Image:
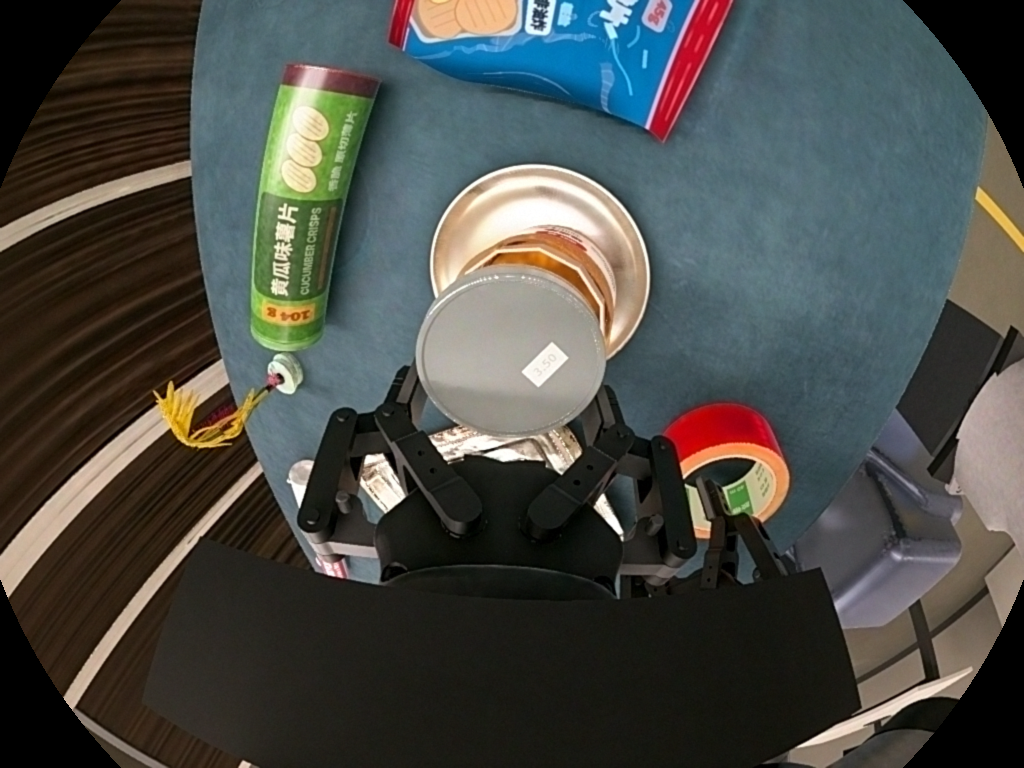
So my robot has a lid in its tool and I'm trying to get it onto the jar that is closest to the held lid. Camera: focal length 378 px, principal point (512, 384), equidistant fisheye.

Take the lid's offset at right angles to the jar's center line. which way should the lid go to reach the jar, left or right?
right
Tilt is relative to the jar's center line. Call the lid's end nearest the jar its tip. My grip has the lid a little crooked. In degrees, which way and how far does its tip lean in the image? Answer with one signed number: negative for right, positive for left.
15°
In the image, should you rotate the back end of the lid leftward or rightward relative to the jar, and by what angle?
Leftward, 15°
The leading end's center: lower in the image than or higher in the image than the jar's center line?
lower
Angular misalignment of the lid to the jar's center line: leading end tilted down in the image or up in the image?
up
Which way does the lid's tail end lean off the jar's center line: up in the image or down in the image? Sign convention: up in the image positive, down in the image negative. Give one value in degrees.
-2
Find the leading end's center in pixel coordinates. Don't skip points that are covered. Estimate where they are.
(511, 352)
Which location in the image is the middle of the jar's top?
(525, 325)
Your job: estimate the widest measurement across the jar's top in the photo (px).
156 px
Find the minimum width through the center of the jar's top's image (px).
139 px
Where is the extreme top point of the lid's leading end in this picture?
(510, 263)
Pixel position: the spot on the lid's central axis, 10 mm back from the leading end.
(510, 363)
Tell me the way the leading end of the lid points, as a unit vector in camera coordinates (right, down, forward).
[0.01, -0.56, 0.83]
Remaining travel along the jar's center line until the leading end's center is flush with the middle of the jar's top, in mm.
15.2 mm
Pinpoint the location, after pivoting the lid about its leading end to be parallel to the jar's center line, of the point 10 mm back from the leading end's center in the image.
(504, 362)
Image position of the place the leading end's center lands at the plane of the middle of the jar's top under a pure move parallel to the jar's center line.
(519, 339)
